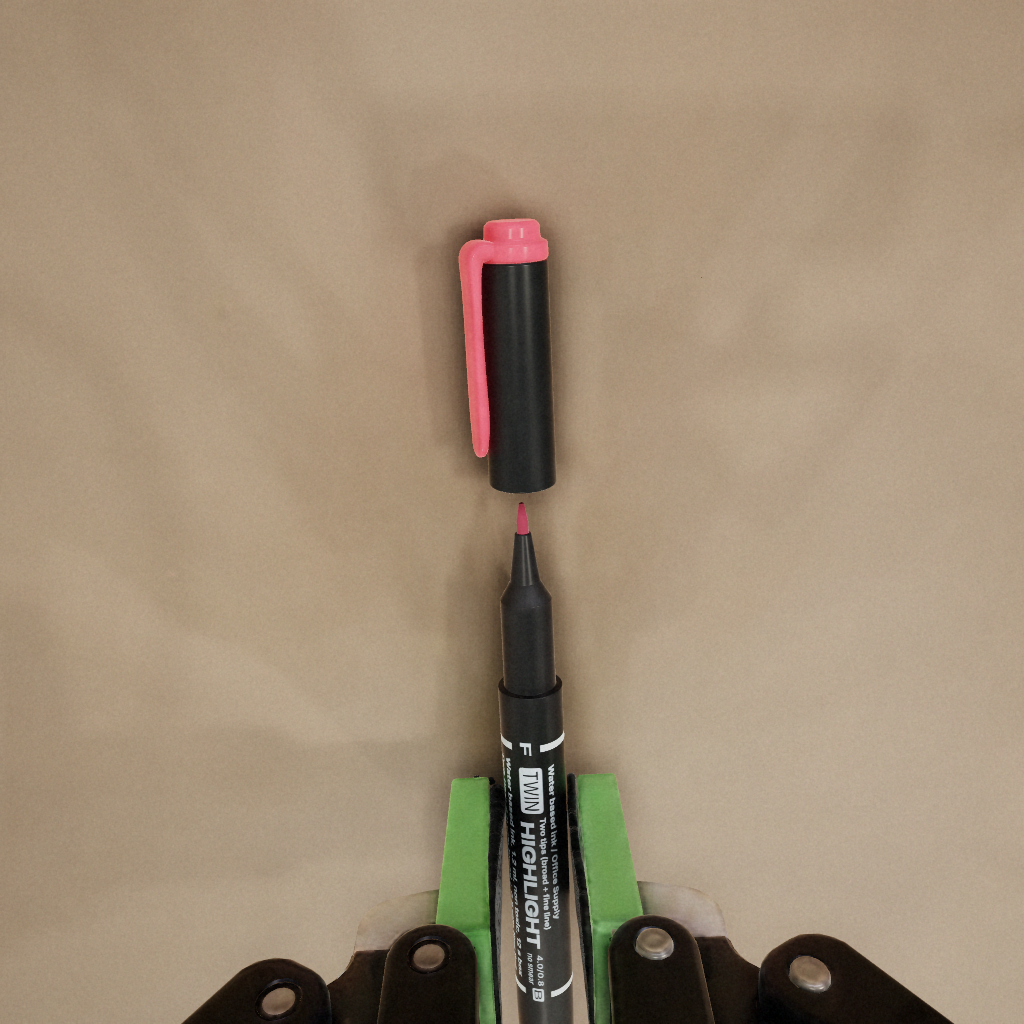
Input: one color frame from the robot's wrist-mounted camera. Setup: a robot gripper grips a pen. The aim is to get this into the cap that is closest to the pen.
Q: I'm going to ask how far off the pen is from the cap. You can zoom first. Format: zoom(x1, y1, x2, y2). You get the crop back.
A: zoom(370, 440, 630, 700)
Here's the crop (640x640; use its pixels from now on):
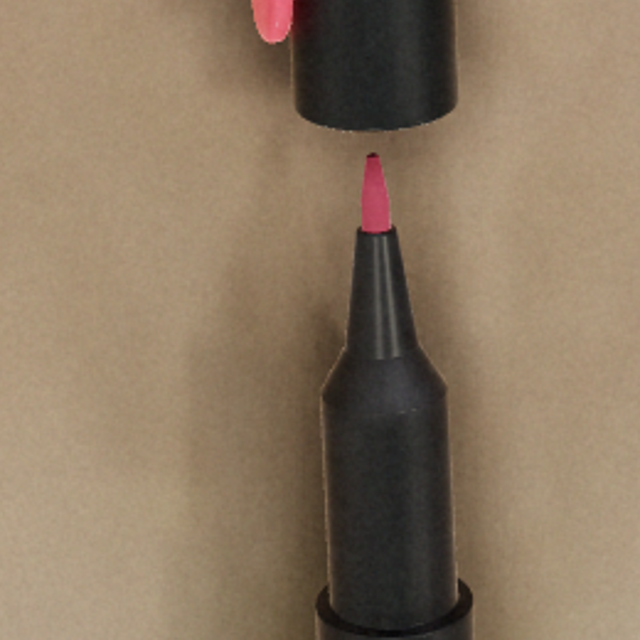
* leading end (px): [372, 152]
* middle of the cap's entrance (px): [376, 103]
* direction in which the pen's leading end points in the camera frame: [-0.05, -0.96, -0.28]
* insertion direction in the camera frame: [-0.05, -0.93, -0.37]
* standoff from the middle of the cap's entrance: 2.4 mm
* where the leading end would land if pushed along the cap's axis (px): [370, 117]

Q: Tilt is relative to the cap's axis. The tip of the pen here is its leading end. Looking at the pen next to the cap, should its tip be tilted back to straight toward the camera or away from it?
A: Its tip should be tilted back toward the camera.

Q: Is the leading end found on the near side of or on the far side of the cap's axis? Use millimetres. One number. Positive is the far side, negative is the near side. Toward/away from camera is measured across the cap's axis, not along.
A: -2.6

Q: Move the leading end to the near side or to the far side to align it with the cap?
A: far side
